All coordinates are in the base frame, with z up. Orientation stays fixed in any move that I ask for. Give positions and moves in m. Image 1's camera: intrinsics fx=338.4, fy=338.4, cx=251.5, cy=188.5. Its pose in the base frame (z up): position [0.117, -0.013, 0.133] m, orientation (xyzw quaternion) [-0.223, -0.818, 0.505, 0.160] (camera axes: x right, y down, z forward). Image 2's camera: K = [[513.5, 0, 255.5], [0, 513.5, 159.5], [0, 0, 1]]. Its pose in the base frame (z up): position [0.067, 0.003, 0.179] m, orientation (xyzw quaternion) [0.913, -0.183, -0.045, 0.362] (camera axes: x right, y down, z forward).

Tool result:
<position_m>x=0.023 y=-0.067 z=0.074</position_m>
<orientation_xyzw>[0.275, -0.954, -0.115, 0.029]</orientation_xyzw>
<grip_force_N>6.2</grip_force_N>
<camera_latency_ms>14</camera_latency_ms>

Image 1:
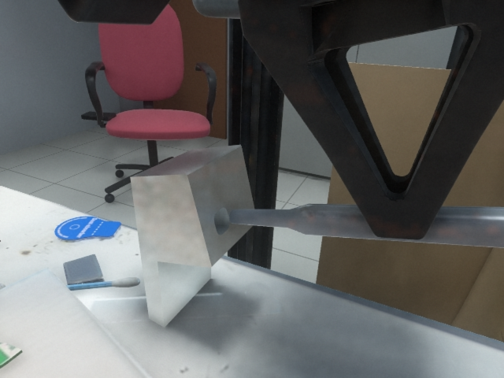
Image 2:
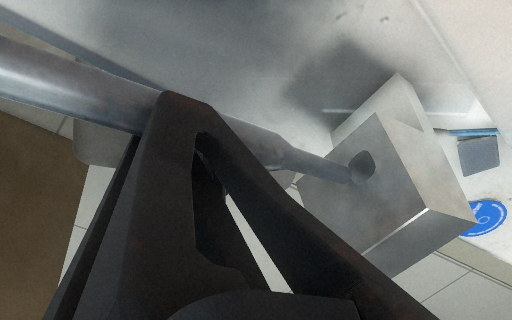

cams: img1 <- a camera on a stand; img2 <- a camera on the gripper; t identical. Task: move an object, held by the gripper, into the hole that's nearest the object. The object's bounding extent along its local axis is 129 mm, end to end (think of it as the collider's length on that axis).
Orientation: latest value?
[0.275, -0.954, -0.115, 0.029]
